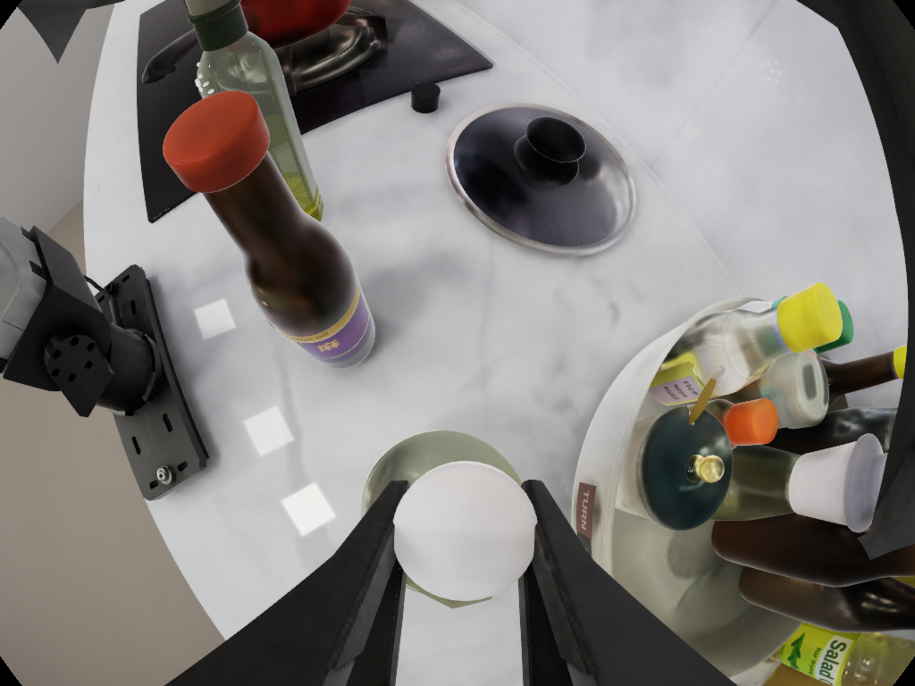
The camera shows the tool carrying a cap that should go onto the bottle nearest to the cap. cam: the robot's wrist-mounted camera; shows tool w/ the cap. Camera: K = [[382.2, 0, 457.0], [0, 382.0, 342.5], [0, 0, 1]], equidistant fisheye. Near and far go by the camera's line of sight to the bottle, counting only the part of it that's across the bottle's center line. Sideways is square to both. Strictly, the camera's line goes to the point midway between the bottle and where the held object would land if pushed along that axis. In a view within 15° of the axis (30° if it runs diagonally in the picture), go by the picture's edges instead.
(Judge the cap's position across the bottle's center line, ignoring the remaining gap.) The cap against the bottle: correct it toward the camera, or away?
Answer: away

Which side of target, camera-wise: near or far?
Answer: Near.

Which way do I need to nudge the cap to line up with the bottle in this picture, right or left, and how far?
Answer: Left, 4.7 mm

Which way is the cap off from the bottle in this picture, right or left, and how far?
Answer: Right, 4.7 mm

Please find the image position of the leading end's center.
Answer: [465, 524]

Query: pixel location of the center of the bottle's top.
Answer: [460, 564]

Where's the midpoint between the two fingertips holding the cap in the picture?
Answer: [465, 494]

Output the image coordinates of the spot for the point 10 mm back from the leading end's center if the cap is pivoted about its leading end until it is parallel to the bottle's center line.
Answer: [470, 534]

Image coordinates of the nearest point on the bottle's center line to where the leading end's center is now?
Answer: [463, 570]

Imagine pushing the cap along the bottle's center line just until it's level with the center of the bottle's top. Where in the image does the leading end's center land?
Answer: [462, 520]
